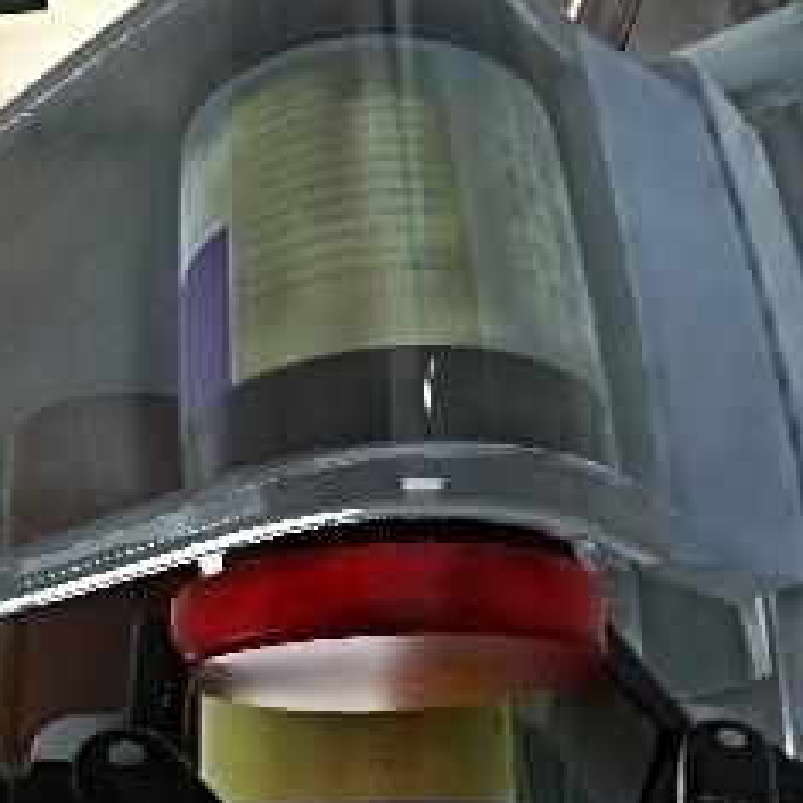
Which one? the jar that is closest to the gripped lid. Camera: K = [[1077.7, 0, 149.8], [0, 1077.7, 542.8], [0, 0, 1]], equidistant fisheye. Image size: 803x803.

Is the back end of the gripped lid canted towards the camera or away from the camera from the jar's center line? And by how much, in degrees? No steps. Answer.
0°
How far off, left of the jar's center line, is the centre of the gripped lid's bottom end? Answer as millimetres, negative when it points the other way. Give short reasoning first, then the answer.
Leading end at (387, 606), jar at (406, 600)
Gap along the axis ≈ 1.7 mm
Pushed straight on, it lands at (386, 596)
Its miss has a component of 19.7 px left
Scale that way ≈ 6.62 px/mm
Offset = 19.7 / 6.62 = 3.0 mm
So: 3.0
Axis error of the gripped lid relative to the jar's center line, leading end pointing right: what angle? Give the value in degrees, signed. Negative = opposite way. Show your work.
Leading end at (387, 606)
10 mm back along its center line: (389, 673)
If it were straight, that would be at (390, 673)
The difference has a component of 1.3 px left
At about 6.81 px/mm, that's 1.3 / 6.81 = 0.2 mm
Its back end leans asin(0.2 / 10) = 1° that way, so its leading end points right
So: 1
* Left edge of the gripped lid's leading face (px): (175, 616)
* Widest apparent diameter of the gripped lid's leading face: 430 px
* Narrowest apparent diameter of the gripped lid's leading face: 109 px
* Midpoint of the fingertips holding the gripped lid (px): (365, 658)
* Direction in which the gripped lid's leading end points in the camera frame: [0.02, -0.95, 0.30]
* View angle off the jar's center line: 76°
